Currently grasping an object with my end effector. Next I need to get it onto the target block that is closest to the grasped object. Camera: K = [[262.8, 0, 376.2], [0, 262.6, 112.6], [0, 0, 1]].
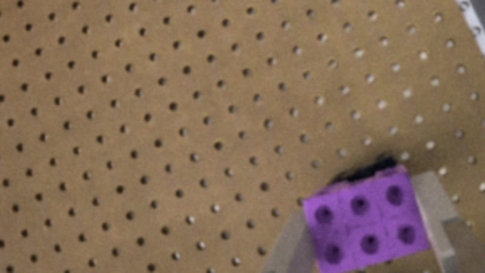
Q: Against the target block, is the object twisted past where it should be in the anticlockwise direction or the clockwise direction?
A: clockwise
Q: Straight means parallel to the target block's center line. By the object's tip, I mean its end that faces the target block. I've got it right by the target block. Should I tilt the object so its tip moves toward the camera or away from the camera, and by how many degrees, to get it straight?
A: Tip toward the camera, 4.4°
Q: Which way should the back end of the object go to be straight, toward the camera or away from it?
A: Away from the camera, by 4.4°.
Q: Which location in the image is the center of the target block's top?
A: [369, 196]
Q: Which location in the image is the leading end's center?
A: [369, 205]
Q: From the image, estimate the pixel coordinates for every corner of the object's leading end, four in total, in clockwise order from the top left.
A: [320, 187], [403, 164], [420, 224], [335, 247]
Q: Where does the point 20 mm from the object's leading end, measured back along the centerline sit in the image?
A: [367, 214]
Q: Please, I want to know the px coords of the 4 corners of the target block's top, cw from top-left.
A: [323, 187], [391, 154], [415, 205], [346, 237]
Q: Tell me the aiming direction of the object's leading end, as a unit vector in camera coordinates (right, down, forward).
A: [0.04, 0.10, 0.99]
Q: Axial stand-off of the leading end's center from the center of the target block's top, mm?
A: Unclear at this size: roughly 0 to 18 mm. A closer look would settle it.
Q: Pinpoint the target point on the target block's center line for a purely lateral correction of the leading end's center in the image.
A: [367, 201]
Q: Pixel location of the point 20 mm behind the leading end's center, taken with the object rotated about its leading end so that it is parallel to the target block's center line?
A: [367, 216]
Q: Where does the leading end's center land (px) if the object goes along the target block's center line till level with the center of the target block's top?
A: [371, 199]
